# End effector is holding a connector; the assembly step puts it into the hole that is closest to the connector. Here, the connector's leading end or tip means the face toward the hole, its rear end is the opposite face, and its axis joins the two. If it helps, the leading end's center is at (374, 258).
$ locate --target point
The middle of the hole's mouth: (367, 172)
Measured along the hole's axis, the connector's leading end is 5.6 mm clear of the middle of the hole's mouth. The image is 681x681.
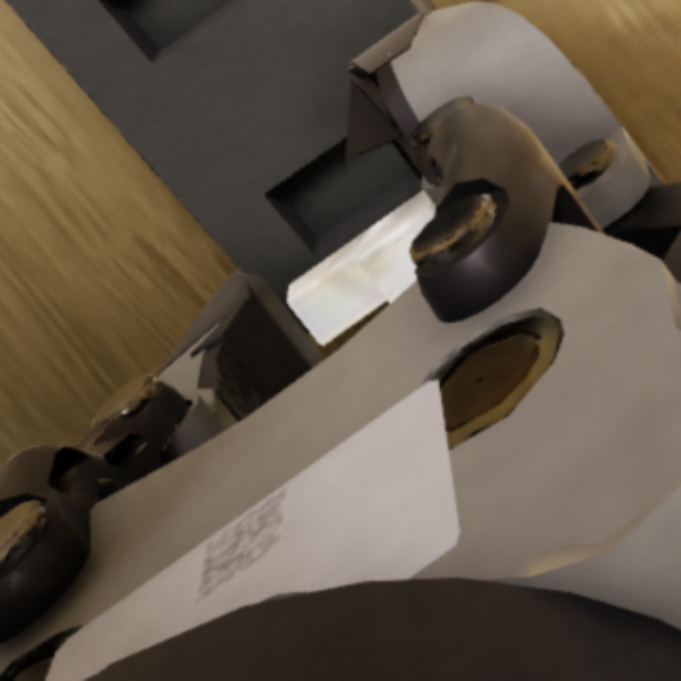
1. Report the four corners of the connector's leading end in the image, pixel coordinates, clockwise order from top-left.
(287, 285), (426, 186), (460, 232), (322, 330)
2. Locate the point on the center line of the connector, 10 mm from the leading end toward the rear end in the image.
(376, 285)
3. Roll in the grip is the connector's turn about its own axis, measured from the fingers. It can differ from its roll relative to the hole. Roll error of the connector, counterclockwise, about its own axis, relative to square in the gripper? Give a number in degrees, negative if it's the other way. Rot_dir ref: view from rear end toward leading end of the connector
-1
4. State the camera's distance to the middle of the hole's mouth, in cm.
19.0 cm
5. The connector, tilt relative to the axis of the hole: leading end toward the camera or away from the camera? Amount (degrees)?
Away, 7°
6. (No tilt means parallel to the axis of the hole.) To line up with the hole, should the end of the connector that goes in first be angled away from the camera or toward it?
toward
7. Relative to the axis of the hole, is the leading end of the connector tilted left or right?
Left
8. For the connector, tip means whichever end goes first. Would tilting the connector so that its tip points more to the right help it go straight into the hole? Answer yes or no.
yes
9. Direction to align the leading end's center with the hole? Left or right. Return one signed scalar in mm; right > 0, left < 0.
-1.5
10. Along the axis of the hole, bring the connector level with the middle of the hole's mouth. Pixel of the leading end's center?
(374, 240)
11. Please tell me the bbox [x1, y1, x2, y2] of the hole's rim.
[263, 85, 472, 256]
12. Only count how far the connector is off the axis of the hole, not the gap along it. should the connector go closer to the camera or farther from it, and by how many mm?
closer to the camera, 11.5 mm
